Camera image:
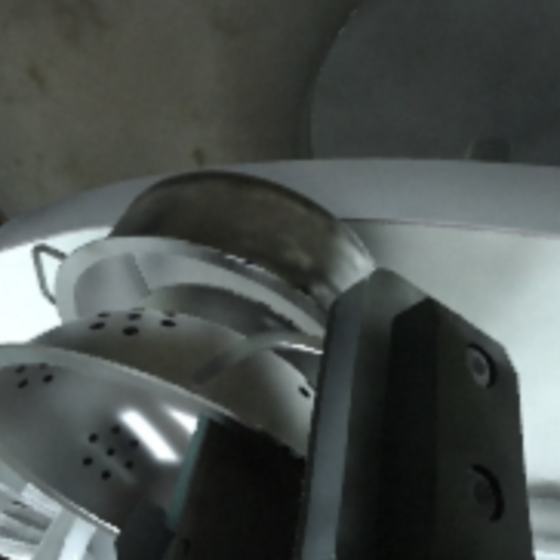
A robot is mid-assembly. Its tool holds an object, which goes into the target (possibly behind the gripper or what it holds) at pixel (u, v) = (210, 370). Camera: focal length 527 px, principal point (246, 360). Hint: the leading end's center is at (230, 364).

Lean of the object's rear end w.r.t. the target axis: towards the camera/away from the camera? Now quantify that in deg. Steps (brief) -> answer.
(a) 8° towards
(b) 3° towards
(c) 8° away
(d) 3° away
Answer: If it were straight, the object would be seen about 60° from end-on
It's seen about 57° from end-on
Its rear end leans 60 - 57 = 3° towards the camera, so its leading end points away from the camera
=> b
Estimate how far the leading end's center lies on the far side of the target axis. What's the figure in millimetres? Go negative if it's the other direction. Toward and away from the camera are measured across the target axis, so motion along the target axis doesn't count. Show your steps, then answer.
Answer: Leading end at (230, 364), target at (210, 370)
Gap along the axis ≈ 4.8 mm
Pushed straight in, it lands at (237, 350)
Its miss has a component of 29.3 px towards the camera
Scale that way ≈ 1.77 px/mm
Offset = 29.3 / 1.77 = 16.6 mm
=> -16.6
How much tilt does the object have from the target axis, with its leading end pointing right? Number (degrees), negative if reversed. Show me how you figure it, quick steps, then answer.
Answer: Leading end at (230, 364)
30 mm back along its center line: (182, 463)
If it were straight, that would be at (184, 466)
The difference has a component of 3.1 px left
At about 4.33 px/mm, that's 3.1 / 4.33 = 0.7 mm
Its rear end leans asin(0.7 / 30) = 1° that way, so its leading end points right
=> 1
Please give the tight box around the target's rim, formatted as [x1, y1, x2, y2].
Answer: [69, 253, 362, 450]
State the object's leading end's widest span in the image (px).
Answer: 218 px
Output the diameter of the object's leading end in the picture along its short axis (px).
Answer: 121 px
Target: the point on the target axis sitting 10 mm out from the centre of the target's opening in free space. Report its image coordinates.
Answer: (197, 398)
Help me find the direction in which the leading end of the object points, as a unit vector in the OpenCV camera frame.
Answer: [0.35, -0.75, 0.56]
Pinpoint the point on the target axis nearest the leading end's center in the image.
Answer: (204, 383)
